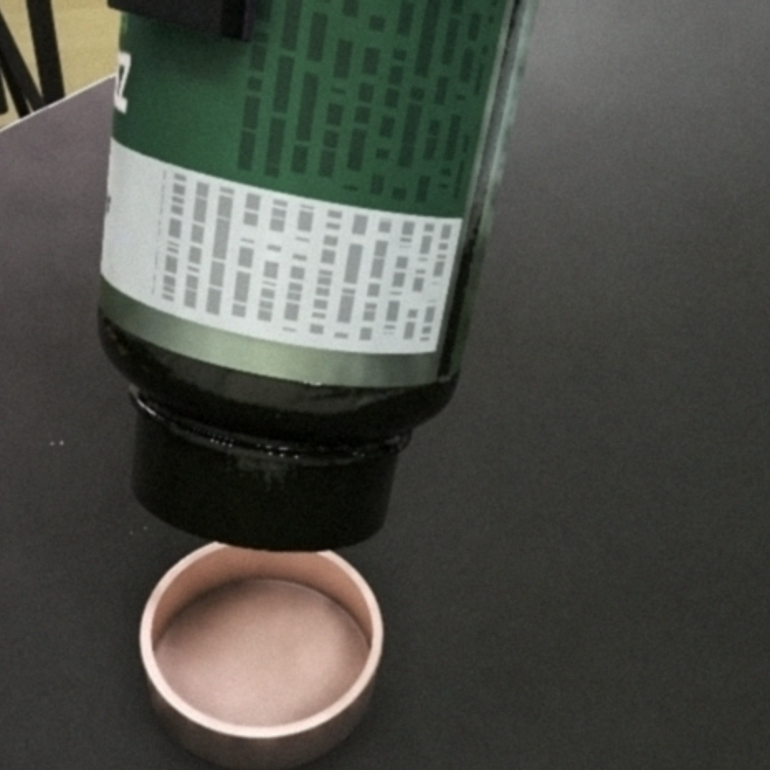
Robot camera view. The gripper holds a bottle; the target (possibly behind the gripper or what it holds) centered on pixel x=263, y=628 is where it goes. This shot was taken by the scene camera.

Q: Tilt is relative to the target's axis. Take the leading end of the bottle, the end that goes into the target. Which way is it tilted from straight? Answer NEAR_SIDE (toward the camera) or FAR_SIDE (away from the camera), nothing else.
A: NEAR_SIDE
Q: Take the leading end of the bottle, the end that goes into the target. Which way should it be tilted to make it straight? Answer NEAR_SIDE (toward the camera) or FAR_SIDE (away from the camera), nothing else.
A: FAR_SIDE
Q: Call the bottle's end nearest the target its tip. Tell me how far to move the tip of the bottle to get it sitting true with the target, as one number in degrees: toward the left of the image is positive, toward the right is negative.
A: -8°
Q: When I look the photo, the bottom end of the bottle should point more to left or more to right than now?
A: right
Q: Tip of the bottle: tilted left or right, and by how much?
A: Left by 8°
